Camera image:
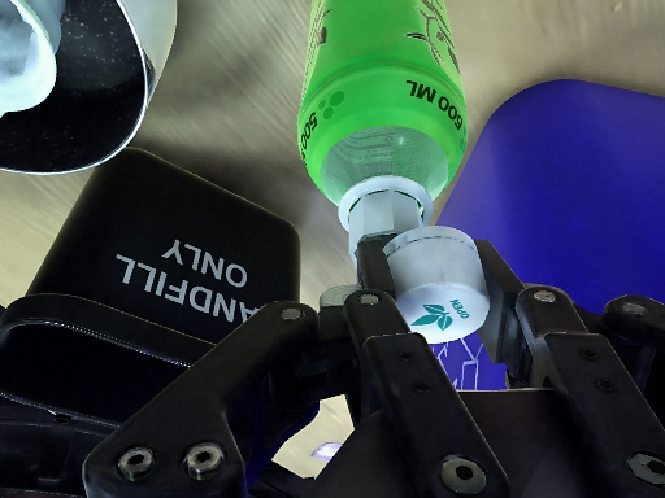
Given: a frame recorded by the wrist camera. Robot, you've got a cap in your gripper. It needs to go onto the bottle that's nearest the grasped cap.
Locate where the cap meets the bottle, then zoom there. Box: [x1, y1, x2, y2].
[310, 140, 570, 400]
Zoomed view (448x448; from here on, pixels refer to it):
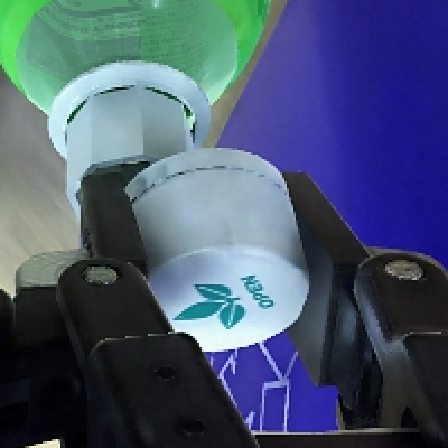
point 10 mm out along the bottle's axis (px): (134, 242)
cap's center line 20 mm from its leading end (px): (218, 301)
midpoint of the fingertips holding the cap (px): (191, 219)
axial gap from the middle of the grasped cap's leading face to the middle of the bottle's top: 6.8 mm
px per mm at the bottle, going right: 5.5
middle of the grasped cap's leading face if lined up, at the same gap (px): (134, 227)
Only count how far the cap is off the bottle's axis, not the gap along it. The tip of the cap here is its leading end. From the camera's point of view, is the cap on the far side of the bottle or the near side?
The near side
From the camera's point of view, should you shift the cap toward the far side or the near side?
The far side
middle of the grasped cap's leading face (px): (200, 205)
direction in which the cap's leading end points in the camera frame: [-0.03, -0.75, 0.66]
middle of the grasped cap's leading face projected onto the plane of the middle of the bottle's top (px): (197, 176)
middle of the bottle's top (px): (132, 198)
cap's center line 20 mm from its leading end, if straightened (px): (210, 303)
